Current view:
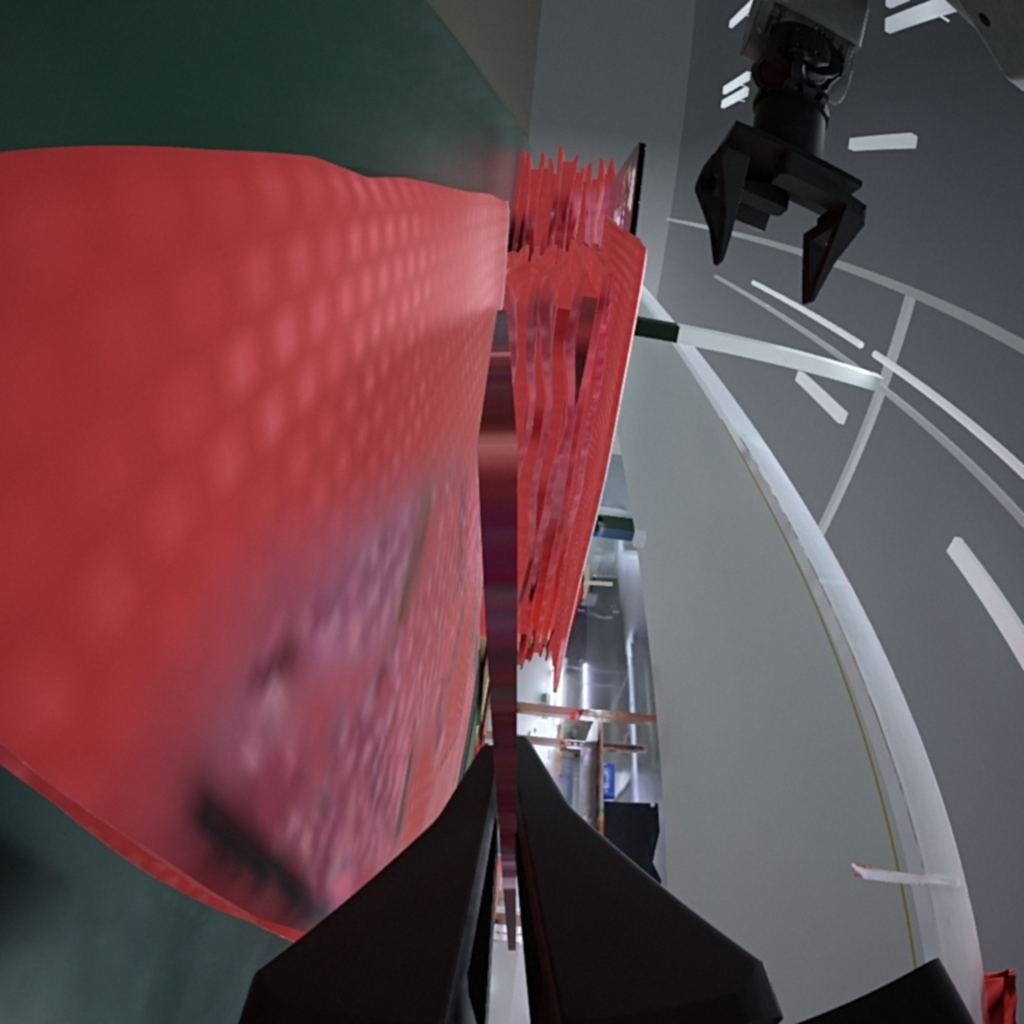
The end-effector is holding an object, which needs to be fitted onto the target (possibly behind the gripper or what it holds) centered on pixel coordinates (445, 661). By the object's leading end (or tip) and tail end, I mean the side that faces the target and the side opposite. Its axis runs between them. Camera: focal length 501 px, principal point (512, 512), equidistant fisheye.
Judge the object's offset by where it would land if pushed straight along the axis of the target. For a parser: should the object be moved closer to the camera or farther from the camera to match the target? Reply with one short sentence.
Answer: It should be moved closer to the camera.

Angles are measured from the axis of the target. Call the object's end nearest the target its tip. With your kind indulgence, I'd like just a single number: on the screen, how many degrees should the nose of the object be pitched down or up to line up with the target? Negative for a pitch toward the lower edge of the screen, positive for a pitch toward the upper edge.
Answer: +8°

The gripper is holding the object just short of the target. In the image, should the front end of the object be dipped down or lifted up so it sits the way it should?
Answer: up

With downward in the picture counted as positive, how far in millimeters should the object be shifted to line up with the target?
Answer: -3 mm
